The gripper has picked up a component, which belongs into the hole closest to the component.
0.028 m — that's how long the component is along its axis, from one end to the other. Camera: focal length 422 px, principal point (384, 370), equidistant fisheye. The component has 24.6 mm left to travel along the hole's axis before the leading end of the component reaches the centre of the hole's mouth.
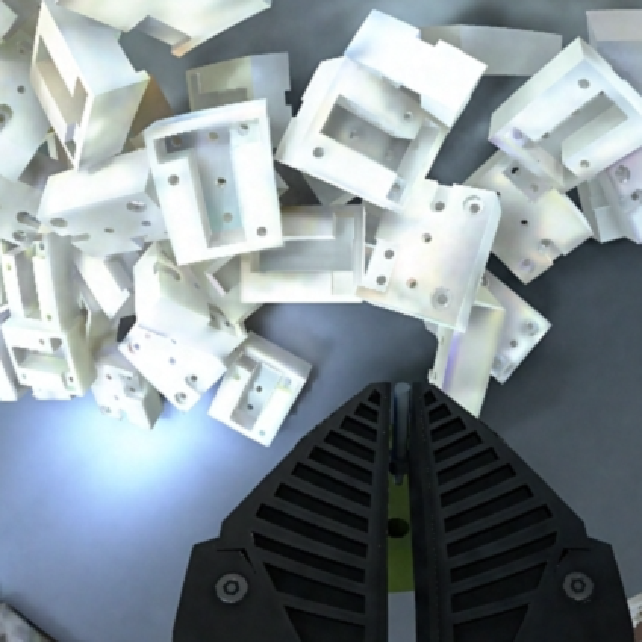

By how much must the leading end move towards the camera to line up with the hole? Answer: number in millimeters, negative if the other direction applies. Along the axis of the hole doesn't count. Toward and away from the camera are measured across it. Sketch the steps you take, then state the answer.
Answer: Leading end at (398, 481), hole at (396, 527)
Gap along the axis ≈ 24.6 mm
Pushed straight in, it lands at (394, 545)
Its miss has a component of 17.7 px nearer to the camera
Scale that way ≈ 2.55 px/mm
Offset = 17.7 / 2.55 = 6.9 mm
Answer: -6.9
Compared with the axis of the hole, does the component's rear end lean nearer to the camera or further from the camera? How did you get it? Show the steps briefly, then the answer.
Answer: If it were straight, the component would be seen about 49° from end-on
It's seen about 43° from end-on
Its rear end leans 49 - 43 = 6° nearer to the camera, so its leading end points further from the camera
Answer: nearer
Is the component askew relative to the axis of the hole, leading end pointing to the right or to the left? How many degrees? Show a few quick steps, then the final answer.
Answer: Leading end at (398, 481)
20 mm back along its center line: (401, 418)
If it were straight, that would be at (401, 412)
The difference has a component of 0.6 px to the right
At about 4.61 px/mm, that's 0.6 / 4.61 = 0.1 mm
Its rear end leans asin(0.1 / 20) = 0° that way
Answer: 0°
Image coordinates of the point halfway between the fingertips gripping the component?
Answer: (400, 432)
